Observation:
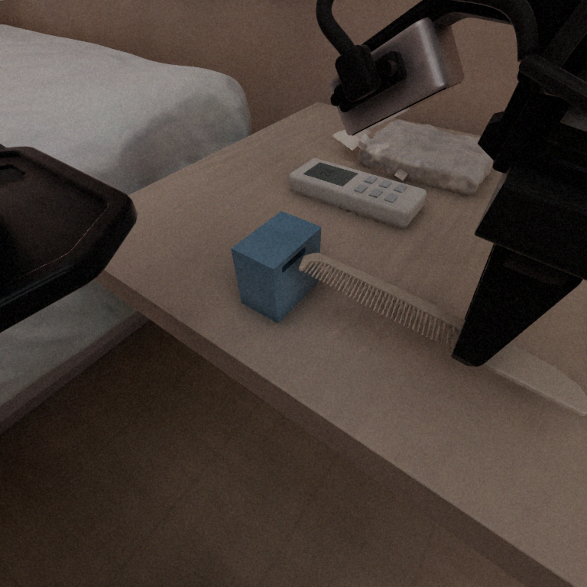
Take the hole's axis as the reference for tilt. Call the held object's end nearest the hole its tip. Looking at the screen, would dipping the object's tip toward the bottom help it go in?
Yes
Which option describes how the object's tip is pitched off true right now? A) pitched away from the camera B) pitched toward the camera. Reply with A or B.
B
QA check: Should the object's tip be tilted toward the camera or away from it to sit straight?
The tip should be tilted 5.4° away from the camera.
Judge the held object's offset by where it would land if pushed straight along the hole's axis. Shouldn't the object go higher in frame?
No
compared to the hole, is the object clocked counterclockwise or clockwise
clockwise
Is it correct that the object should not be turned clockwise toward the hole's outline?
Yes
